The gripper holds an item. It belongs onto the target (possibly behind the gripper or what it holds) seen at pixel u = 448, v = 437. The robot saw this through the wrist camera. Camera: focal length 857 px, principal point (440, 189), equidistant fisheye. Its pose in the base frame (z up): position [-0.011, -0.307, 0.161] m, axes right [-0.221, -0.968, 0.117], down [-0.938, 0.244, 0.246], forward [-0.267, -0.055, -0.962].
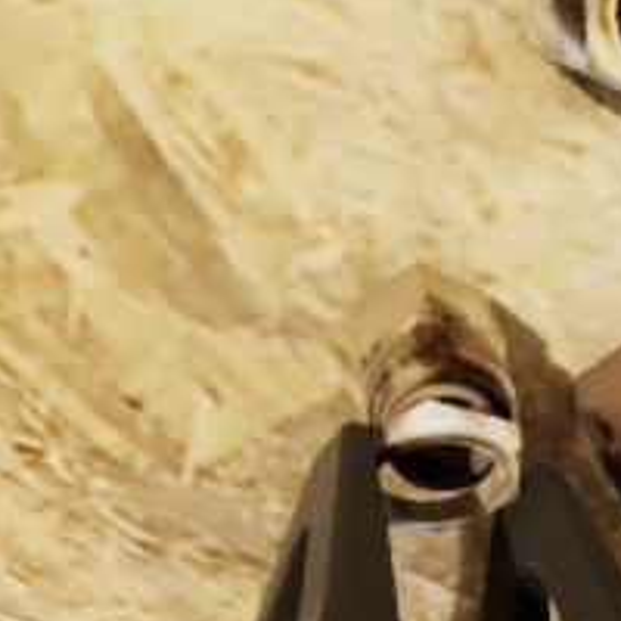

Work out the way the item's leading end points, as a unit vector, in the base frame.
[0.32, -0.07, -0.95]
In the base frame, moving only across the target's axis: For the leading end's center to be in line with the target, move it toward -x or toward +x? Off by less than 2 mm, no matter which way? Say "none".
none
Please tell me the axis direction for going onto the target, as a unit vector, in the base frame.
[0.00, 0.00, -1.00]
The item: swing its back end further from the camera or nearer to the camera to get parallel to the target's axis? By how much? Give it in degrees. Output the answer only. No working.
Nearer, 18.8°
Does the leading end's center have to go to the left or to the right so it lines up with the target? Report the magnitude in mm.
Right, 3.2 mm
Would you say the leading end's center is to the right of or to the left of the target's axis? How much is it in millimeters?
Left, 3.2 mm
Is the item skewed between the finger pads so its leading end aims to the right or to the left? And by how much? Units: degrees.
Can't tell exactly from this view: somewhere between 7.0° left and 23.0° right. A closer look or another angle would help.
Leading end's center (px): (433, 463)
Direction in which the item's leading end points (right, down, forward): [-0.12, -0.55, 0.83]
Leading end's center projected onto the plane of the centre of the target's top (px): (428, 438)
